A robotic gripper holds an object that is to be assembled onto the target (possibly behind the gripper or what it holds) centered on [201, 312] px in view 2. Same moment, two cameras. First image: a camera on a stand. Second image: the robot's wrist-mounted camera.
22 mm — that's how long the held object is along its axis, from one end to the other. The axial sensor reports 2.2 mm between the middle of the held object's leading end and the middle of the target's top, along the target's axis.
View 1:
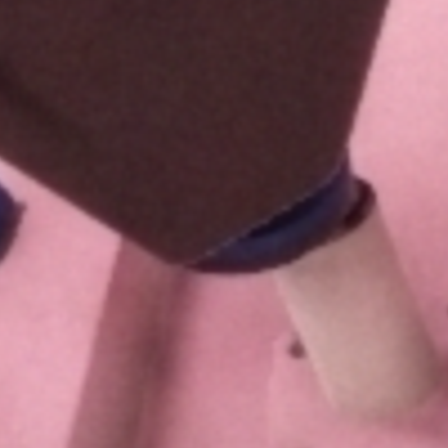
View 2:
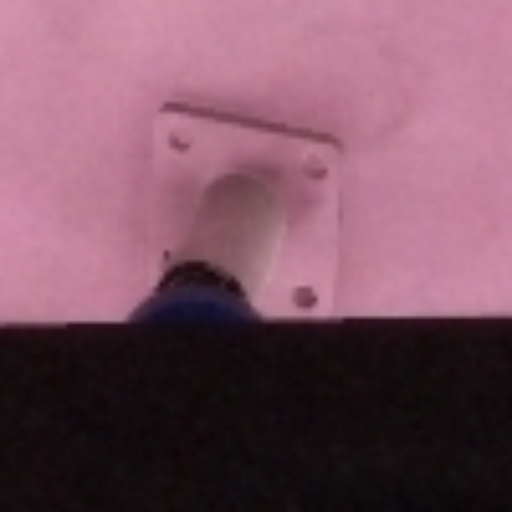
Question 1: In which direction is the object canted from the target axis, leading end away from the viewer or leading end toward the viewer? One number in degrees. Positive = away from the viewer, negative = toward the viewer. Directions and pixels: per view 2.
15.3

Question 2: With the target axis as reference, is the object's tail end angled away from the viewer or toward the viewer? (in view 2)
toward
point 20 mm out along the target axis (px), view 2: (137, 468)
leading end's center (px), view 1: (245, 198)
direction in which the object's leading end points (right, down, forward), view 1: [0.27, 0.74, 0.62]
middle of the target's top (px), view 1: (311, 207)

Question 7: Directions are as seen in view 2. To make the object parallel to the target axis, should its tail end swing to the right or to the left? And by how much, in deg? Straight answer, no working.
10.5 deg left

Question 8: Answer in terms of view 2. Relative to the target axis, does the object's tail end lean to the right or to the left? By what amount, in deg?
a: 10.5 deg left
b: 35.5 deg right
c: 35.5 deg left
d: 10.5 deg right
d
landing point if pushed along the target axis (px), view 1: (256, 224)
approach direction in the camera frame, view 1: [0.42, 0.83, 0.36]
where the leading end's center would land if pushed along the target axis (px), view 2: (201, 355)

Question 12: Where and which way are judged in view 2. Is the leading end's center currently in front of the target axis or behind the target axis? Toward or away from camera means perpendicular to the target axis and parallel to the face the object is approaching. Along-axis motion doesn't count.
behind
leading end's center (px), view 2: (195, 371)

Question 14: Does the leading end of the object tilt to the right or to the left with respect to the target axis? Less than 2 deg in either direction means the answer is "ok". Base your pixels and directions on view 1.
left

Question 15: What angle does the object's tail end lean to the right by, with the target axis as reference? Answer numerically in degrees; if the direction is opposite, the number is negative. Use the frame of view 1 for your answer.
7.8
